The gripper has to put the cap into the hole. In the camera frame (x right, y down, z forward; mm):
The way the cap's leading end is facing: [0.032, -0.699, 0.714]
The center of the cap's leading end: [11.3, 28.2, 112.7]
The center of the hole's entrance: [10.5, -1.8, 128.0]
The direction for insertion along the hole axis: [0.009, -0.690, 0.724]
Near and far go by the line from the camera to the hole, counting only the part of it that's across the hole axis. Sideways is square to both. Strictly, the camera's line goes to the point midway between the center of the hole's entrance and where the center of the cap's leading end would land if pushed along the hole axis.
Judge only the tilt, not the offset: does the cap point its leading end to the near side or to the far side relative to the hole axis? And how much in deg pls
near side, 1 degree
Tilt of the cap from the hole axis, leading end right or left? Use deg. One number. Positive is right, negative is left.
1
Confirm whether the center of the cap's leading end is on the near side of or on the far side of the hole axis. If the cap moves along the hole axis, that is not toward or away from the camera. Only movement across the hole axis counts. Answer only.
far side
